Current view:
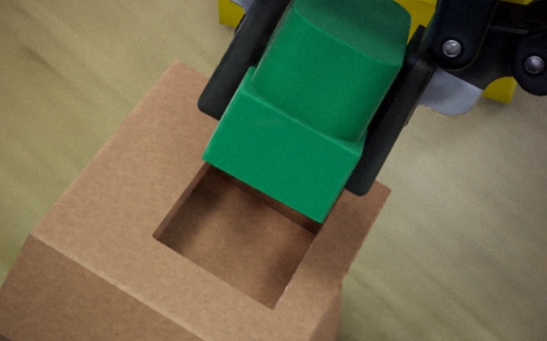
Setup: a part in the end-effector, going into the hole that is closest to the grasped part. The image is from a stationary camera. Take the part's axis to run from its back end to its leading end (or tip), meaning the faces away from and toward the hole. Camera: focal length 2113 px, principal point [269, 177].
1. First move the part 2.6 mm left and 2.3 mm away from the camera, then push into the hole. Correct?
No. That move goes the wrong way. Tilt the part's back end 13° towards the camera, pivoting on its leading end. Roll it 5° clockwise, as seen from its back end. Move the part 2.6 mm right and 2.3 mm away from the camera. Then slide it straight in.

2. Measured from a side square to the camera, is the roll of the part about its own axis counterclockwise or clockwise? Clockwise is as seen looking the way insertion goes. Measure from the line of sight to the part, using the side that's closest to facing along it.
counterclockwise
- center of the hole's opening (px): [253, 210]
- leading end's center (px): [276, 150]
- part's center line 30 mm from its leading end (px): [336, 44]
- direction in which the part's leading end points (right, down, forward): [-0.47, 0.82, 0.32]
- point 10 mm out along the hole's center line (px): [271, 180]
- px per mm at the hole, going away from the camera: 2.2

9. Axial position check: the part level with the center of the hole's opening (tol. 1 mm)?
no
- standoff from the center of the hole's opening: 19.4 mm
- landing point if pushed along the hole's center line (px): [242, 209]
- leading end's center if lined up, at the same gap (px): [288, 152]
